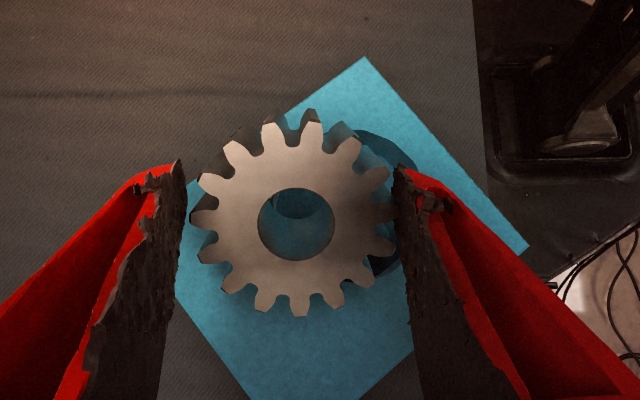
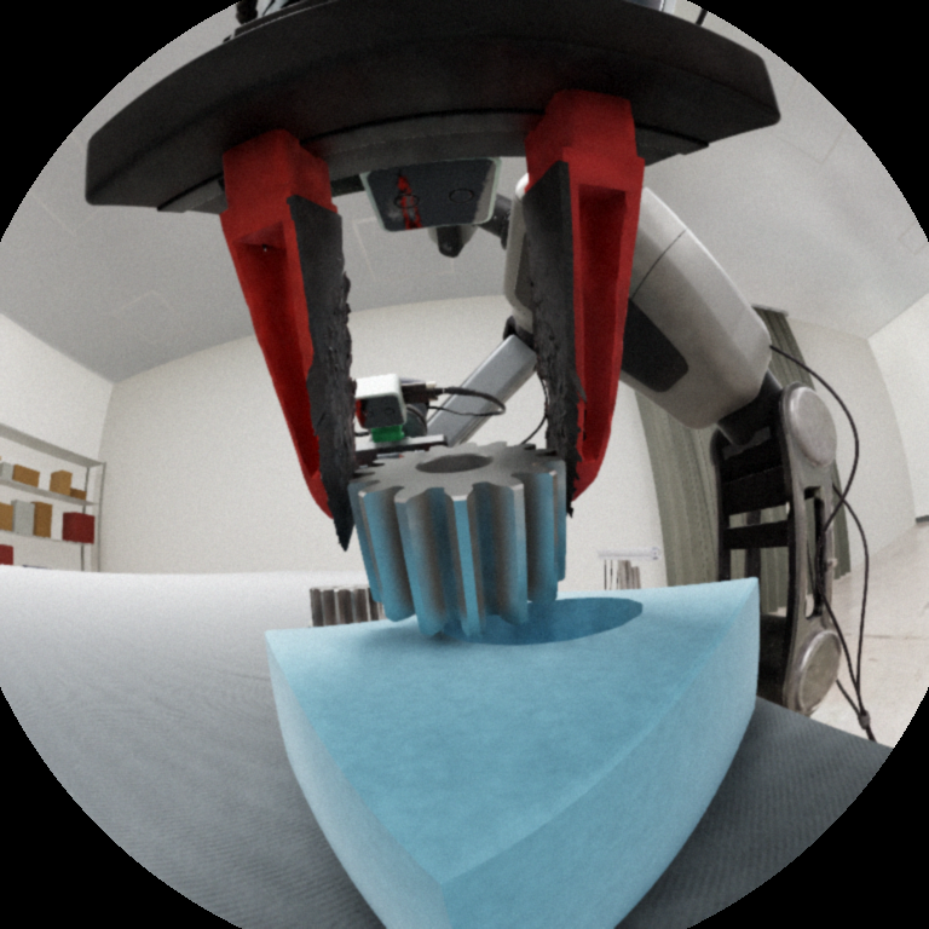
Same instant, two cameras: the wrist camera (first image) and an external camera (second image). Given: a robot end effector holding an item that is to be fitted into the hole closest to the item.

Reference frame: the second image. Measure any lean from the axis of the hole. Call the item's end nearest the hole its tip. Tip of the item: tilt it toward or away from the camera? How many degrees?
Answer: Toward, 28°
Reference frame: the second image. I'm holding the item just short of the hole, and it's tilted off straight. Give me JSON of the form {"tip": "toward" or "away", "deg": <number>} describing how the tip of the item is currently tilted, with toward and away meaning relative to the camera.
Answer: {"tip": "away", "deg": 28}
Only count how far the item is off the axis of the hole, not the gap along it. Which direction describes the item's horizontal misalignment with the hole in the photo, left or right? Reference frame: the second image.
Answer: Left
